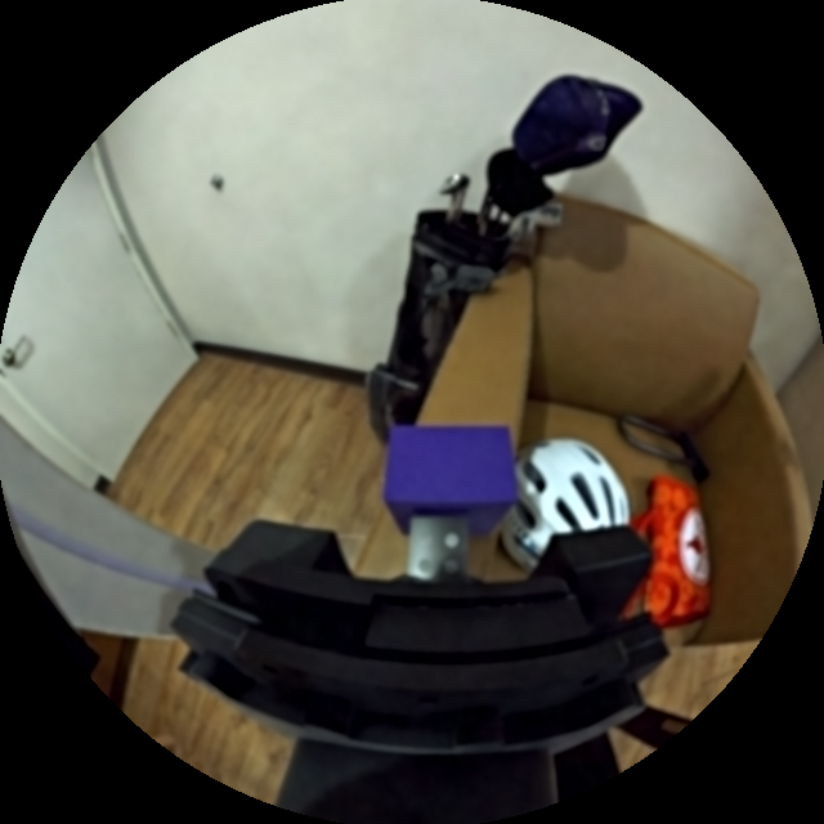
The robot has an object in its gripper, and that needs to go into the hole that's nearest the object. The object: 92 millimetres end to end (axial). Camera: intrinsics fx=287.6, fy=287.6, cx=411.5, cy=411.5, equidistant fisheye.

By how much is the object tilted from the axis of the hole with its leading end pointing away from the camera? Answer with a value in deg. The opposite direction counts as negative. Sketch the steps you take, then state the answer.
If it were straight, the object would be seen about 75° from end-on
It's seen about 75° from end-on
Its rear end leans 75 - 75 = 0°
So: 0
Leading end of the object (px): (439, 518)
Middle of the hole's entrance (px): (441, 510)
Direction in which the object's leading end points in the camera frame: [0.06, -0.80, 0.59]

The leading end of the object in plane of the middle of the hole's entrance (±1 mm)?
No
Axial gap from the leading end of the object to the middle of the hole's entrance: 3.5 mm
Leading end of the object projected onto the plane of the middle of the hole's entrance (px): (439, 512)
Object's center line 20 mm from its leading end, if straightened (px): (438, 551)
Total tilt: 0°
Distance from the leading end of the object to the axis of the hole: 4.1 mm
